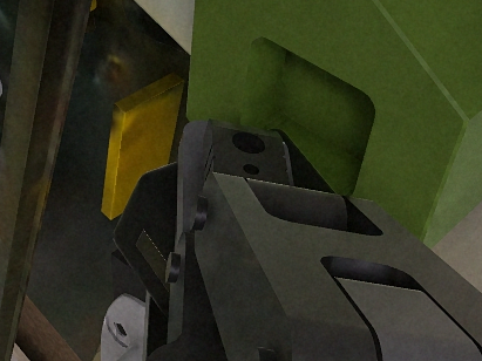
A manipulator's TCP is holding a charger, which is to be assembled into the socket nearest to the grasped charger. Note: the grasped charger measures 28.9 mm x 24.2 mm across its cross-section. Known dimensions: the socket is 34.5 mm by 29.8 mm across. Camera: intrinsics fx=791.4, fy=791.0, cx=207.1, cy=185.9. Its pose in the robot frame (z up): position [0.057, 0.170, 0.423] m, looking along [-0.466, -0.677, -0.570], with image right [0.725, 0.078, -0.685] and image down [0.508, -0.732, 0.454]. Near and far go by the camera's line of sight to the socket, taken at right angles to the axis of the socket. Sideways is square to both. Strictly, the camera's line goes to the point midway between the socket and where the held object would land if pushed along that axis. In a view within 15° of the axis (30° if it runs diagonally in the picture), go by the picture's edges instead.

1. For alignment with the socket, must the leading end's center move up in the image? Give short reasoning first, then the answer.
Leading end at (297, 197), socket at (302, 118)
Gap along the axis ≈ 6.8 mm
Pushed straight in, it lands at (315, 184)
Its miss has a component of 61.5 px down in the image
Scale that way ≈ 4.33 px/mm
Offset = 61.5 / 4.33 = 14.2 mm
So: Yes
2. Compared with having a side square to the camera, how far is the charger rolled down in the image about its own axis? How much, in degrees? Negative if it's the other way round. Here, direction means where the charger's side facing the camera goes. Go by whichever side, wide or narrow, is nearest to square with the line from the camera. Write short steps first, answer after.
Across its leading end, its midline runs from (262, 154) to (334, 243)
Square to the camera, that would run from (273, 143) to (322, 252)
So it's rolled about 21° up in the image
So: -21
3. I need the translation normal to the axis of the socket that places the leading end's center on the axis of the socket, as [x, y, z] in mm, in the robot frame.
[-7.2, 15.4, 0.0]
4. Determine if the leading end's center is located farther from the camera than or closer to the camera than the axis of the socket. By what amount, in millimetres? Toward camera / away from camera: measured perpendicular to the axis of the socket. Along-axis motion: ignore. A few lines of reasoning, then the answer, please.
Leading end at (297, 197), socket at (302, 118)
Gap along the axis ≈ 6.8 mm
Pushed straight in, it lands at (315, 184)
Its miss has a component of 27.1 px farther from the camera
Scale that way ≈ 2.93 px/mm
Offset = 27.1 / 2.93 = 9.2 mm
So: Farther, 9.2 mm
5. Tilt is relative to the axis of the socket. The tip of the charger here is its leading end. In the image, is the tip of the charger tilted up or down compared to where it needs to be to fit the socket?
down
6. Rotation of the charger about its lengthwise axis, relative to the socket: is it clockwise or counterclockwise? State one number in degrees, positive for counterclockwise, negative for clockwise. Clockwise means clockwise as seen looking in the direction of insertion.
-16
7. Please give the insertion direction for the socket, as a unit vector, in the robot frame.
[0.00, 0.00, -1.00]
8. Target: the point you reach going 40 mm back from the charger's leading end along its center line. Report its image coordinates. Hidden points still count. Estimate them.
(163, 257)
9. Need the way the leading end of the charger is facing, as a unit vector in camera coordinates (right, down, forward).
[0.74, -0.29, 0.61]
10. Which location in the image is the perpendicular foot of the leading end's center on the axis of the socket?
(283, 131)
